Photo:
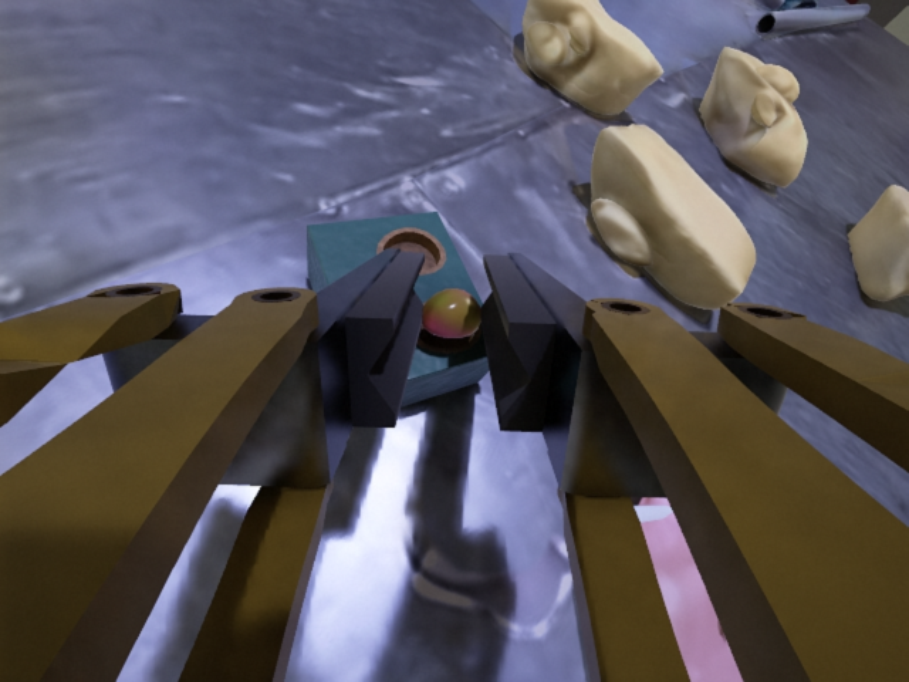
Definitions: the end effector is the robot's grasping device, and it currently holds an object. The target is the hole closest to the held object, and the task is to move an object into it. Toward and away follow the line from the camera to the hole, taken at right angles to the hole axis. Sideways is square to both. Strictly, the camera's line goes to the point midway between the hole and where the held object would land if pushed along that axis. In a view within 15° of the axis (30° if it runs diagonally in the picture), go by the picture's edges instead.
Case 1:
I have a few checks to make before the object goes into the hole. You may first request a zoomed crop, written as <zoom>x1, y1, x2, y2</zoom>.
<zoom>380, 260, 530, 410</zoom>
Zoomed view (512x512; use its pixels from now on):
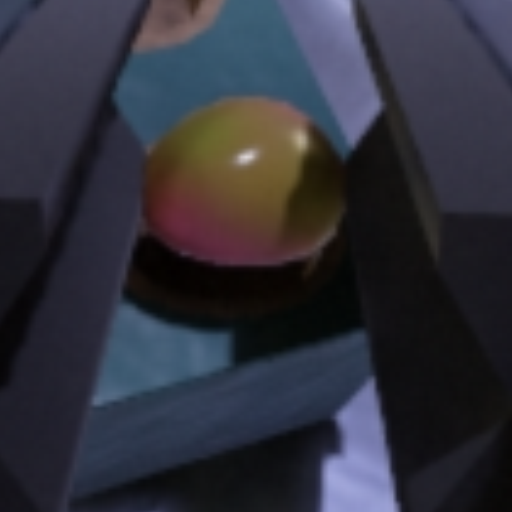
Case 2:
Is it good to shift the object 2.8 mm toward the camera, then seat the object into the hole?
No. That move goes the wrong way. Move the object 2.8 mm away from the camera. Then slide it straight in.
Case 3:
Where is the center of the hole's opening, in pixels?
(222, 225)
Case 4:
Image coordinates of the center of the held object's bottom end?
(236, 200)
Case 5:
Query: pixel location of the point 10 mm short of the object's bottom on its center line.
(266, 144)
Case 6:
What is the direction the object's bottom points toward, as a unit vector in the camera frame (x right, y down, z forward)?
[-0.28, 0.46, 0.84]
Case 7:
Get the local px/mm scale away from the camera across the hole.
8.1
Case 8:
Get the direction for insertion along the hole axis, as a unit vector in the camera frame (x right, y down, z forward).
[-0.29, 0.45, 0.84]
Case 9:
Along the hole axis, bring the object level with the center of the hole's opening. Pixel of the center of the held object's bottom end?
(210, 245)
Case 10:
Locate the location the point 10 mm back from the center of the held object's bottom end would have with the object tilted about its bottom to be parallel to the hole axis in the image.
(267, 145)
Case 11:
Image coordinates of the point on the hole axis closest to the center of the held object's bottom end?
(248, 180)
